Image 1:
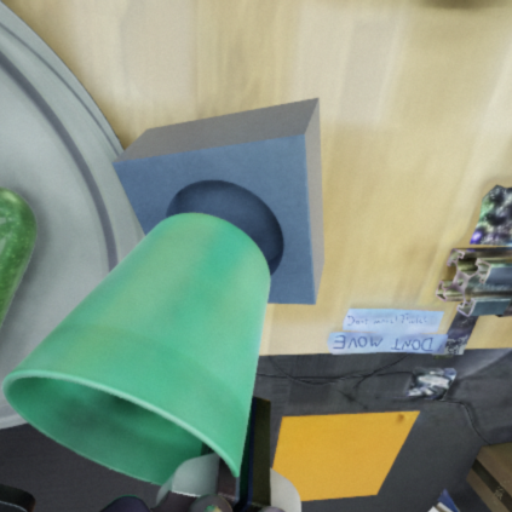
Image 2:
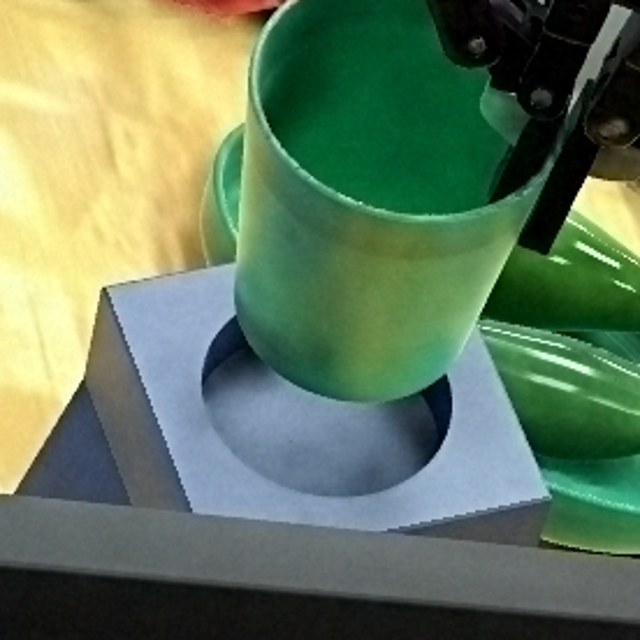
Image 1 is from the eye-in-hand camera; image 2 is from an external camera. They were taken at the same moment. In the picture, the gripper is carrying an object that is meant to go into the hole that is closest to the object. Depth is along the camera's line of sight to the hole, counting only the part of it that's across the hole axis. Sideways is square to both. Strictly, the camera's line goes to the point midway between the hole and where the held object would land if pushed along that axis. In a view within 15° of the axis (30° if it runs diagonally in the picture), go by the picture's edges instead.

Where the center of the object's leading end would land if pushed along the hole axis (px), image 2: [333, 376]
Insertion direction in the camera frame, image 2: [-0.14, 0.60, 0.79]
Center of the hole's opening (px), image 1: [222, 241]
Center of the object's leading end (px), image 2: [350, 309]
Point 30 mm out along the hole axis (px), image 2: [345, 320]
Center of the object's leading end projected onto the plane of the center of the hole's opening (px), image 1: [226, 234]
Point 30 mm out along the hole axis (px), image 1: [203, 280]
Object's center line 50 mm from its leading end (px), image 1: [164, 357]
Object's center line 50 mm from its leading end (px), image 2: [384, 182]
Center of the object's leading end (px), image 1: [207, 270]
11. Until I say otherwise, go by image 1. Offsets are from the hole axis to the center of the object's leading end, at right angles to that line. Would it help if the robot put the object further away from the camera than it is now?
Yes
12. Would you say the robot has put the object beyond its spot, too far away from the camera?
No
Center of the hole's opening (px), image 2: [327, 392]
